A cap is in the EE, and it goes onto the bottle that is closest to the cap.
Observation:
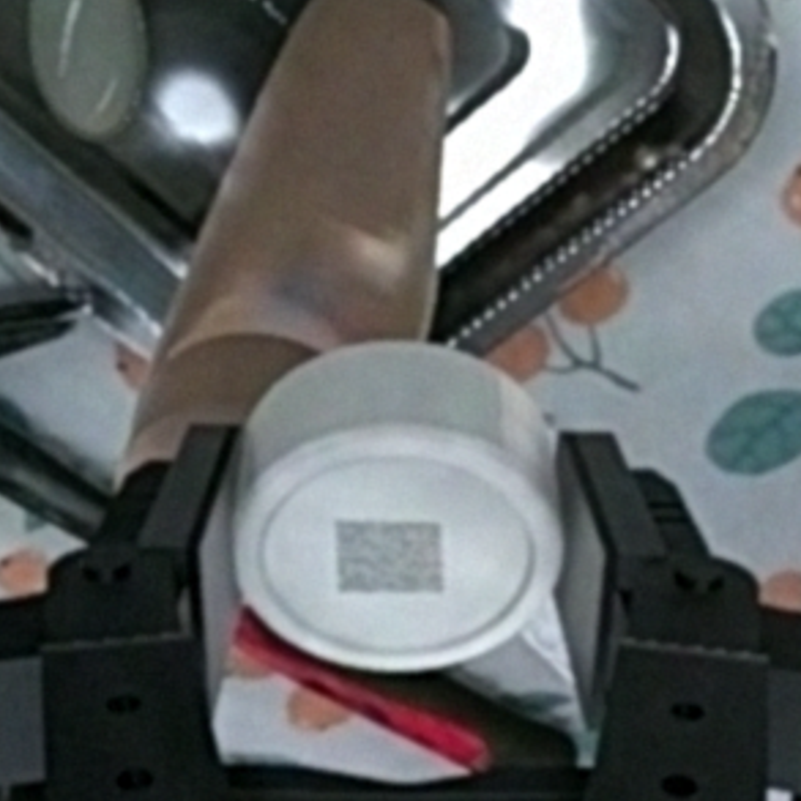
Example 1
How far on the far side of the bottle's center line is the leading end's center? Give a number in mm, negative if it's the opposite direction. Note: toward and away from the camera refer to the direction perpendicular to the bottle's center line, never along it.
-15.0
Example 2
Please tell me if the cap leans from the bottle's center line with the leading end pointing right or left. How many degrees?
3° left
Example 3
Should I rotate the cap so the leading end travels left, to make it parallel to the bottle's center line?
No
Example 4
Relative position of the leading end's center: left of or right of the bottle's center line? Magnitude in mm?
19.9 mm right
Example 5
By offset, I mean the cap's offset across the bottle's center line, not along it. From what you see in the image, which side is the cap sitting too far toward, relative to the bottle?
The right
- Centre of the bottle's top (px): (241, 511)
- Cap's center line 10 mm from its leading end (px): (396, 520)
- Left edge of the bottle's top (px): (113, 489)
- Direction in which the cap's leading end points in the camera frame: [-0.04, -0.58, 0.81]
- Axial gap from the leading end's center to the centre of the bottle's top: 3.6 mm
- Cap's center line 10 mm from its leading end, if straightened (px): (392, 519)
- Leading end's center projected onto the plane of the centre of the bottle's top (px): (398, 452)
